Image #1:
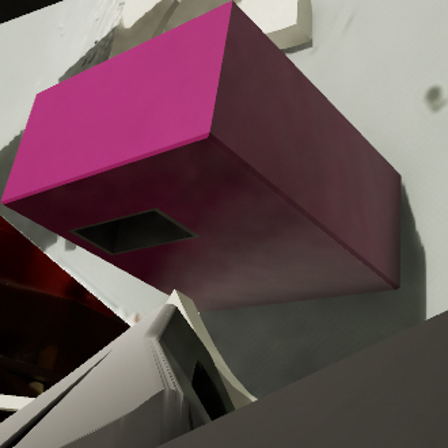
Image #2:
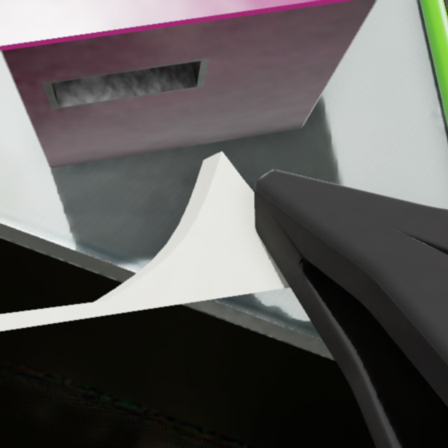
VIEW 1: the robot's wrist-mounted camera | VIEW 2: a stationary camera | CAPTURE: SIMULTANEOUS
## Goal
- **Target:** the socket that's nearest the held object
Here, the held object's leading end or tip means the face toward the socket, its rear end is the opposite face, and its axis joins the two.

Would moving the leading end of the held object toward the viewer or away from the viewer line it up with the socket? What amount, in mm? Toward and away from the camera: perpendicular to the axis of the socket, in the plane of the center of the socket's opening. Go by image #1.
Away, 5.6 mm

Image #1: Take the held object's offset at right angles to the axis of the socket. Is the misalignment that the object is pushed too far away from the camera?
No
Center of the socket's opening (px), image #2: (127,85)
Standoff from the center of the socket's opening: 13.7 mm
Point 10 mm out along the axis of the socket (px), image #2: (137,138)
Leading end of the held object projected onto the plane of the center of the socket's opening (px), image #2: (199,85)

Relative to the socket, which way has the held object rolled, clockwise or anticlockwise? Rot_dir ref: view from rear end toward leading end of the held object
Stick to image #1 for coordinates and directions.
Clockwise
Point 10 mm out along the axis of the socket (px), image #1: (122,274)

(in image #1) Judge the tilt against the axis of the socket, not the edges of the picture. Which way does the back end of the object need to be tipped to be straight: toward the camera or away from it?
The back end needs to be tipped toward the camera.

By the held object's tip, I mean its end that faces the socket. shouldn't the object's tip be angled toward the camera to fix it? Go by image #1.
no
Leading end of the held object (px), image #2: (213,155)
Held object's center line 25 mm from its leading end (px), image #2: (231,289)

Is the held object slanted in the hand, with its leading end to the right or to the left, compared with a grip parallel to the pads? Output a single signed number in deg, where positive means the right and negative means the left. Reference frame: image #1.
27
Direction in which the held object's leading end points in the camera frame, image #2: [-0.14, -0.99, 0.05]
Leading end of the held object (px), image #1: (184,294)
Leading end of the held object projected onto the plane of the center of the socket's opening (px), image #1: (194,235)
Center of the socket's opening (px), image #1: (132,233)

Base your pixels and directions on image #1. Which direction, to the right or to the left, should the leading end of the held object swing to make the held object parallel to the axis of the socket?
Right

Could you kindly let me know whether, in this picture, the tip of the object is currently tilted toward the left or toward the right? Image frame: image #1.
The tip is tilted toward the left.
